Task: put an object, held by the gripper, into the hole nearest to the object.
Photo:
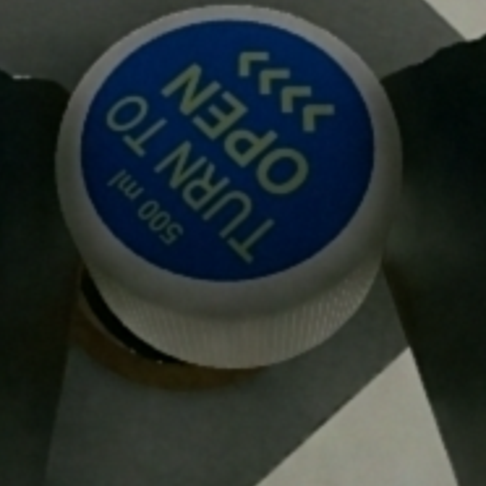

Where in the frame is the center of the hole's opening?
[185, 226]
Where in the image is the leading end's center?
[231, 212]
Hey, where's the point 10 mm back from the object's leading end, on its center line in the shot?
[227, 168]
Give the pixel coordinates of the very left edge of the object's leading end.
[83, 214]
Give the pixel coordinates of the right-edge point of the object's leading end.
[384, 210]
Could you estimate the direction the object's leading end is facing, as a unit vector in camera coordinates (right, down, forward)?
[0.08, 0.56, 0.82]
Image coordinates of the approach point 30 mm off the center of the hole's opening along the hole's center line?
[159, 172]
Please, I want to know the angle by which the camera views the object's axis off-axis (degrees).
23.2
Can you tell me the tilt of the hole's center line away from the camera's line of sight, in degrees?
10.7
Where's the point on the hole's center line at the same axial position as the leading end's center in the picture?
[166, 186]
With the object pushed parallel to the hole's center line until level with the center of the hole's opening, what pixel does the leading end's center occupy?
[237, 247]
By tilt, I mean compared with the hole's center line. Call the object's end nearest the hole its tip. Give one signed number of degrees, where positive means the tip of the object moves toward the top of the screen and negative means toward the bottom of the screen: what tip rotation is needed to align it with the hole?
12.6
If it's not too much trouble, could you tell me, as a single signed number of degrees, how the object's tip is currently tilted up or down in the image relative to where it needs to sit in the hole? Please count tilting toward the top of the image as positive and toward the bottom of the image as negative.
-12.6°
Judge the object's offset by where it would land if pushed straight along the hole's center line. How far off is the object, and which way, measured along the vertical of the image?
3 mm toward the bottom
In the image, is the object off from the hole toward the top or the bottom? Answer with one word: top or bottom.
bottom
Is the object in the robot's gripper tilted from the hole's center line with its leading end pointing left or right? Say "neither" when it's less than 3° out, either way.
neither
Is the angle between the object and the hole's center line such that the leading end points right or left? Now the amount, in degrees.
0.0°
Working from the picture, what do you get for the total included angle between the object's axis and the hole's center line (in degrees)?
12.6
